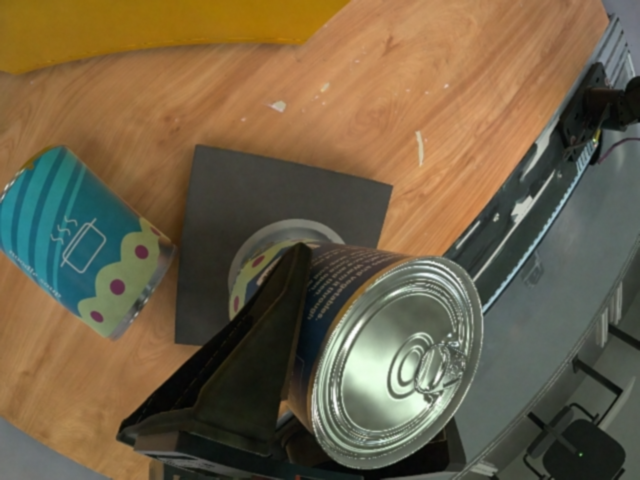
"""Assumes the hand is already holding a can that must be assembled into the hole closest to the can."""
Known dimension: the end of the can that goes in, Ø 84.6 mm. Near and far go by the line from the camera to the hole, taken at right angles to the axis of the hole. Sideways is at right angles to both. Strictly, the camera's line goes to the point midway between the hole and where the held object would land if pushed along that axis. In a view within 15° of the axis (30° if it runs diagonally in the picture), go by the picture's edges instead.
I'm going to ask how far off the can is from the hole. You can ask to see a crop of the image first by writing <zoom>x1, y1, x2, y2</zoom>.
<zoom>50, 100, 430, 480</zoom>
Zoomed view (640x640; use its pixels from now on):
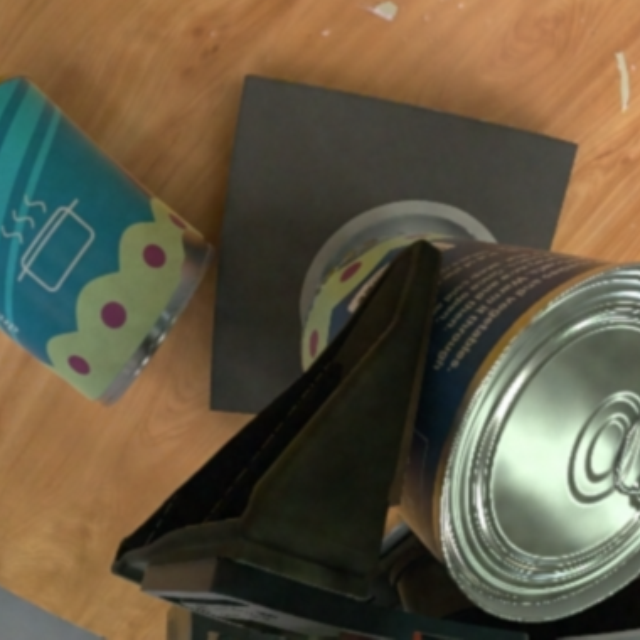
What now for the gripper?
Swing the can's tail end 15° to the left and 7° further from the camera, pivoting on its leading end. Move the can 7.5 mm to the right and 7.3 mm further from the camera. Then slide it straight in.
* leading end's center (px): [408, 341]
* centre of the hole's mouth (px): [409, 306]
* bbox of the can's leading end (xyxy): [300, 231, 499, 441]
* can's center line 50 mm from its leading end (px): [475, 380]
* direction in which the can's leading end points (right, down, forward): [-0.48, -0.07, 0.88]
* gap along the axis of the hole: 36.9 mm
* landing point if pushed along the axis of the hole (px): [388, 302]
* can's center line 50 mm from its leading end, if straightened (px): [448, 417]
